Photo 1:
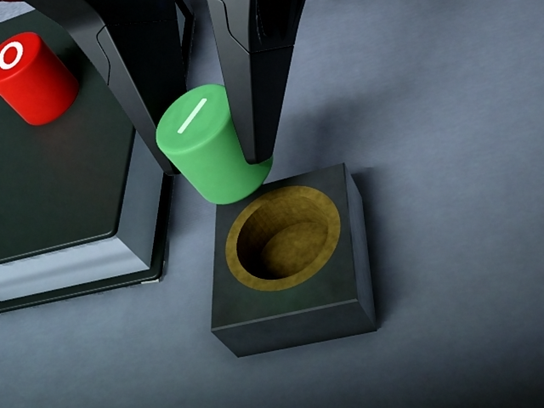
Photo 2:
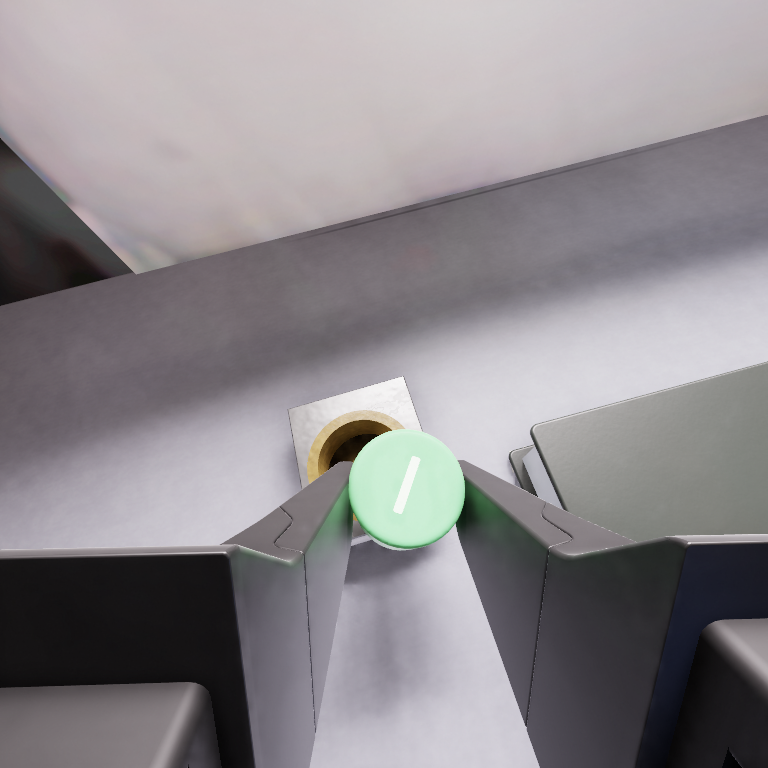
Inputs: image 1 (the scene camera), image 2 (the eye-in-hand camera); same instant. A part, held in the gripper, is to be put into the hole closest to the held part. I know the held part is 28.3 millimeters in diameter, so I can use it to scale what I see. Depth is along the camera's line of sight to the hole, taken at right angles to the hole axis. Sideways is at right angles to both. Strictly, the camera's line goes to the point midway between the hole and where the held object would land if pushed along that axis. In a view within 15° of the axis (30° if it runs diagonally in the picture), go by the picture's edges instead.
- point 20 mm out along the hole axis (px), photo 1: [257, 202]
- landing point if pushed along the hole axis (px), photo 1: [255, 196]
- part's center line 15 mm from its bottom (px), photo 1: [214, 143]
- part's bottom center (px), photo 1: [237, 171]

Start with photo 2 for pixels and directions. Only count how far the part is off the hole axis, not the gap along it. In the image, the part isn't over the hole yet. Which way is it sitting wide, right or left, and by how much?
Right, 14.3 mm

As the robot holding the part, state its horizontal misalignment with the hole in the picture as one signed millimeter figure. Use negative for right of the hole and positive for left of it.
-14.3 mm
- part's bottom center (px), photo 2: [400, 500]
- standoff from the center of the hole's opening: 1.51 cm
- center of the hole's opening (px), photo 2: [361, 461]
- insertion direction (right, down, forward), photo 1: [0.38, 0.56, 0.74]
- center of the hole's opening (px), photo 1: [281, 236]
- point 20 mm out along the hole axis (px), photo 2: [353, 446]

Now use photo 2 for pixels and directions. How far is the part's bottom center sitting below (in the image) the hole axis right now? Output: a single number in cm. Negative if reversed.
1.60

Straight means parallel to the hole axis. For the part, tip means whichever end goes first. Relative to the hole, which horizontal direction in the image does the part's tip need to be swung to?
Right

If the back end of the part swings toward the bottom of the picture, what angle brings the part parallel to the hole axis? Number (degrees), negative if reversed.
-1.3
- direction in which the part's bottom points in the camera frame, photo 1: [0.46, 0.57, 0.68]
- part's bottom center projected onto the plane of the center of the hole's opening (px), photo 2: [402, 507]

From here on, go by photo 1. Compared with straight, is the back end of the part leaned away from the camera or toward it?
Away from the camera

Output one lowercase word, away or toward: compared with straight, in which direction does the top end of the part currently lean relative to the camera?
away
